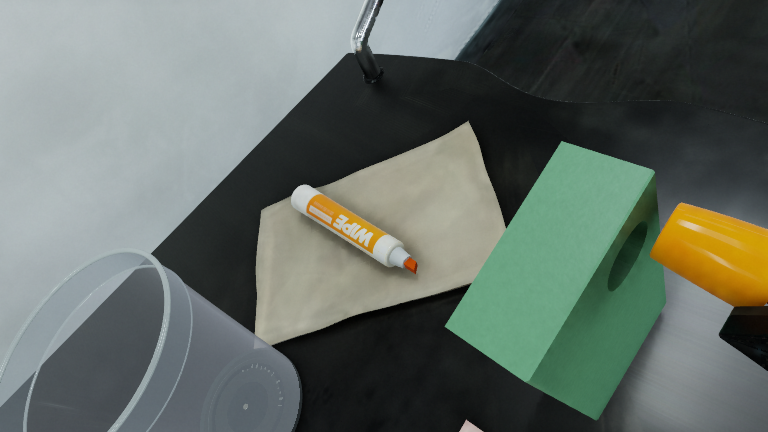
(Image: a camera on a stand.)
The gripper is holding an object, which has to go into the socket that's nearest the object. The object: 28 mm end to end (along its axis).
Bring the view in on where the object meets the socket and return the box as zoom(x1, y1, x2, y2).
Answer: zoom(488, 80, 768, 360)
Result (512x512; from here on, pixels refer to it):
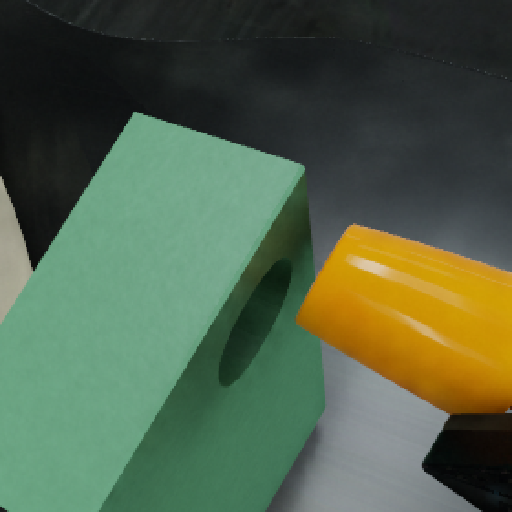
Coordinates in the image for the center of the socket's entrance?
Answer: (255, 323)
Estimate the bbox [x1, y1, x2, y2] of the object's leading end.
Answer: [292, 221, 351, 323]
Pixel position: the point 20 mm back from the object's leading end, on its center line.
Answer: (493, 349)
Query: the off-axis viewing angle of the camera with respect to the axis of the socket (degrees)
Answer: 77.6°
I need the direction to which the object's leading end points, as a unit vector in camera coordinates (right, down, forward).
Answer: [-0.74, -0.44, 0.50]
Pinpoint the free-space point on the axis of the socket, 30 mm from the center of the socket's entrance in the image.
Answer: (494, 427)
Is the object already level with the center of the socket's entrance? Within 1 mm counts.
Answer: No
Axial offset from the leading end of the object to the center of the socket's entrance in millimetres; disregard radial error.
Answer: 6 mm
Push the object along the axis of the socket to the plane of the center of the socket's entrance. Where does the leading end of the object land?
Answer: (272, 254)
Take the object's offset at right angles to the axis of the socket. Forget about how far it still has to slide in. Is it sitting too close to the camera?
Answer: Yes
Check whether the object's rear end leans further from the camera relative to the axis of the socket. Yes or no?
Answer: Yes
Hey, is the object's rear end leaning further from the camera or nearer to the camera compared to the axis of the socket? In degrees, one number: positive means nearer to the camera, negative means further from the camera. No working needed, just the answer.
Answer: -7.6
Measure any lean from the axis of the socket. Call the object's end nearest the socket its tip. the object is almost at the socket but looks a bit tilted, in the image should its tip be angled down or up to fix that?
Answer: its tip should be angled down.
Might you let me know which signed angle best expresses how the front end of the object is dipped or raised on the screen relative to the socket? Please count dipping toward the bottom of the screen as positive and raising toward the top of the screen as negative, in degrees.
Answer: -3.0°
